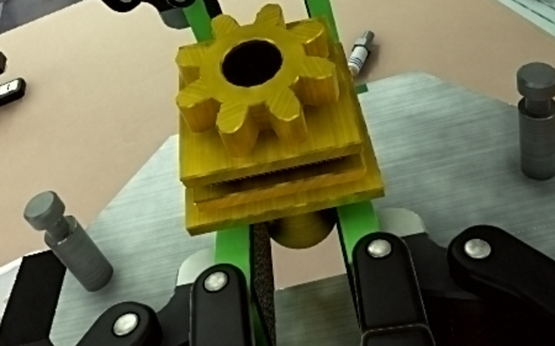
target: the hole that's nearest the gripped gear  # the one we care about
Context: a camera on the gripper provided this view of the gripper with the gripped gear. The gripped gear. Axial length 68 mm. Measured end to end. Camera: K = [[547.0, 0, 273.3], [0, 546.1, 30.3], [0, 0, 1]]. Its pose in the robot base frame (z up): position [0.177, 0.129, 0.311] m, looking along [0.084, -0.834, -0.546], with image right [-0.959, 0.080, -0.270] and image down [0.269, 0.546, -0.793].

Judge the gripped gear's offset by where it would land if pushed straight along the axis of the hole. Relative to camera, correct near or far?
Far
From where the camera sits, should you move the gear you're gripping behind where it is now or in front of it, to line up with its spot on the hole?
Behind
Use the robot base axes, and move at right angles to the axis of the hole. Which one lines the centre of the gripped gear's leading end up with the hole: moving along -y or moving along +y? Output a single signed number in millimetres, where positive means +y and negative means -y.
-3.0
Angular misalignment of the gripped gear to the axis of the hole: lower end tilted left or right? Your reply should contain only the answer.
Left
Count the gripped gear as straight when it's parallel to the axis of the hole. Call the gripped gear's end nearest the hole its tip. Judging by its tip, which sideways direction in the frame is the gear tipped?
Left
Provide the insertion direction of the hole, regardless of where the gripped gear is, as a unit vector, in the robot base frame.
[0.00, 0.00, -1.00]
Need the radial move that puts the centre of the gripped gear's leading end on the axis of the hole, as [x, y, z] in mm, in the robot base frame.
[-1.2, -3.0, 0.0]
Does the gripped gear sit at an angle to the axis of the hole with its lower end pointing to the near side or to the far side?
Far side
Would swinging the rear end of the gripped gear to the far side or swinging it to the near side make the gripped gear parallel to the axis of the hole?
Far side
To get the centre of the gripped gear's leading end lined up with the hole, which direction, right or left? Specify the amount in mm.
1.8 mm right
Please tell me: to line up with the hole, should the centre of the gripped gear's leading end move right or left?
Right
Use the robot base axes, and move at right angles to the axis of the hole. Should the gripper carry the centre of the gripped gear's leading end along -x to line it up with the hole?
Yes
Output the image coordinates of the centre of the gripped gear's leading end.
x=299, y=211
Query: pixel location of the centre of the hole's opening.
x=310, y=223
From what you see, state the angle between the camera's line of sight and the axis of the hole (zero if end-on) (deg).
37
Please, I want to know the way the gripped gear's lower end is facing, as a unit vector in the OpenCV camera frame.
[0.18, 0.68, 0.71]
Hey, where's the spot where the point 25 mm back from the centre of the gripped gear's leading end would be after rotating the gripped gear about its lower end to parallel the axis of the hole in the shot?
x=276, y=154
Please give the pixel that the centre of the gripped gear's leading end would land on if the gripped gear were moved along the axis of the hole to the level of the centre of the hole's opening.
x=308, y=233
